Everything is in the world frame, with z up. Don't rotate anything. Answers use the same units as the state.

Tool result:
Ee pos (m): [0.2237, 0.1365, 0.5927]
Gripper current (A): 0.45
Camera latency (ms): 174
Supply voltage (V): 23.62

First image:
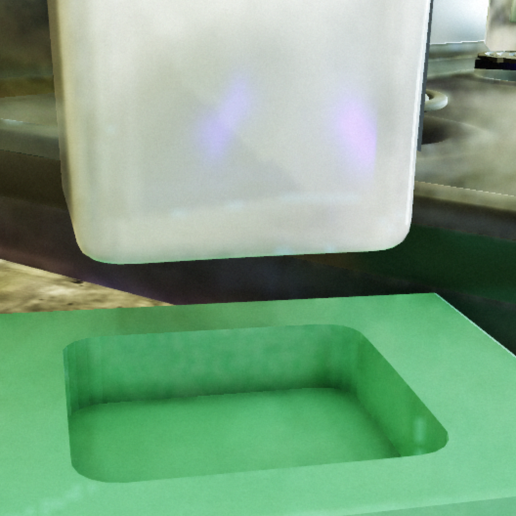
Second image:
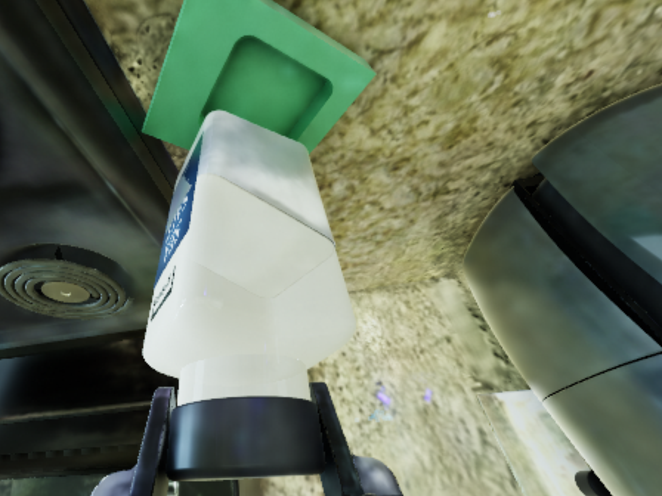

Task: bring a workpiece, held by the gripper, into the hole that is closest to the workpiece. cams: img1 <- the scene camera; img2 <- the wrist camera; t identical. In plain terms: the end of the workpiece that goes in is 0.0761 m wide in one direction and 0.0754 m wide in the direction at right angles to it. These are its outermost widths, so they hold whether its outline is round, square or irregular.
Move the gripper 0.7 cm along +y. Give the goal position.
[0.2237, 0.1435, 0.5927]
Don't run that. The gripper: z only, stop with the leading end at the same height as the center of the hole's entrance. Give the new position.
[0.2237, 0.1365, 0.5630]
